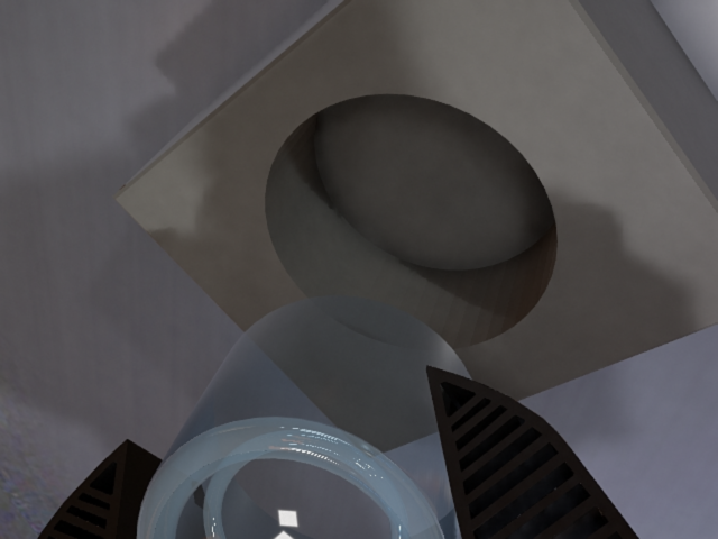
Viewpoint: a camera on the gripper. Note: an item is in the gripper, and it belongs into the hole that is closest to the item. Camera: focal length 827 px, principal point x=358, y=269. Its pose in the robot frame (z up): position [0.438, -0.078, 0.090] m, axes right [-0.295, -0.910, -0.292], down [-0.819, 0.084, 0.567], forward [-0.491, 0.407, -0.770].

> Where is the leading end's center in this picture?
x=345, y=425
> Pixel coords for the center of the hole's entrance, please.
x=404, y=234
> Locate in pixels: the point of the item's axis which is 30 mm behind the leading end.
x=308, y=518
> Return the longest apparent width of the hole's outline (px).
302 px
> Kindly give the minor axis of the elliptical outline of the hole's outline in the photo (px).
244 px
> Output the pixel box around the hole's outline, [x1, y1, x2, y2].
[265, 94, 556, 350]
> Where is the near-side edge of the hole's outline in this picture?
x=458, y=108
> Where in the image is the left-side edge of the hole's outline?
x=268, y=174
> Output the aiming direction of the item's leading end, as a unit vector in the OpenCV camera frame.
[0.17, -0.28, 0.95]
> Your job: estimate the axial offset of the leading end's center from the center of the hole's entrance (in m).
0.0159 m
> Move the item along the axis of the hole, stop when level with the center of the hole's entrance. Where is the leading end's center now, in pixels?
x=369, y=368
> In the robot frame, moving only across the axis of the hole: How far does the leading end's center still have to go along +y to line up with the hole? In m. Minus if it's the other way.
-0.0158
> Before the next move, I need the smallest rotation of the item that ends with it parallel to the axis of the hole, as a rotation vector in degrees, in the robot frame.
[-12, -17, 0]
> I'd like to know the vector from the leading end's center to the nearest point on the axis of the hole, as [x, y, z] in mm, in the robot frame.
[29.4, -15.8, 0.0]
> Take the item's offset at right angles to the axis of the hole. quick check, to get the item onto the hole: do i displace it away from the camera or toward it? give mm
toward the camera, 33.1 mm
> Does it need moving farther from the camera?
No.
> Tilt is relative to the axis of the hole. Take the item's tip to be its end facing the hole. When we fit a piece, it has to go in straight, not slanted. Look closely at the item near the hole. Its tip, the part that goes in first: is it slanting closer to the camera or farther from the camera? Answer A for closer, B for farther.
B
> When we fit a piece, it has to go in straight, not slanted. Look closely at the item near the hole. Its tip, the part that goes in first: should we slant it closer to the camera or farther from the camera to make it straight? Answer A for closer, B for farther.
A
